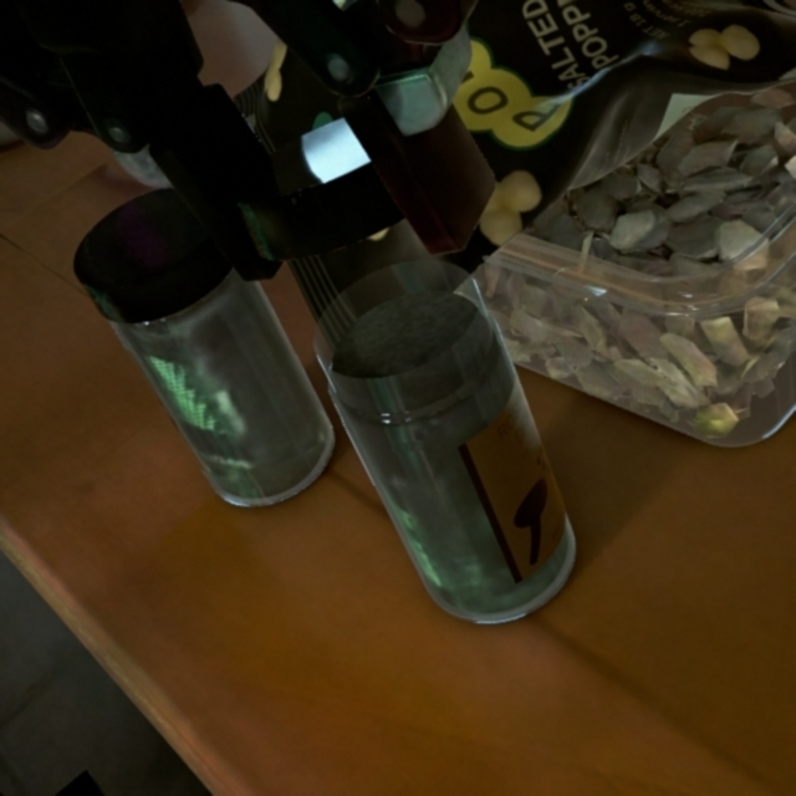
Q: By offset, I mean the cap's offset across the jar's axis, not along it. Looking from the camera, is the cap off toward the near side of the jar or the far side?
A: Near side
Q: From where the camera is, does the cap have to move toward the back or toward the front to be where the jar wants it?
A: back
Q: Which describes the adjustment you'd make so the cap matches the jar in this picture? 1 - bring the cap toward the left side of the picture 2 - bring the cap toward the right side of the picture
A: 1
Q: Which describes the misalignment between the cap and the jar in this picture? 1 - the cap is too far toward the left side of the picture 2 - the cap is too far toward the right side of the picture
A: 2
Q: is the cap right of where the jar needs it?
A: yes
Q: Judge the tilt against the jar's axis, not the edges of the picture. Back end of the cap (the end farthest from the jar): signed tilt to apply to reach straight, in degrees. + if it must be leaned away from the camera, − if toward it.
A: -15°
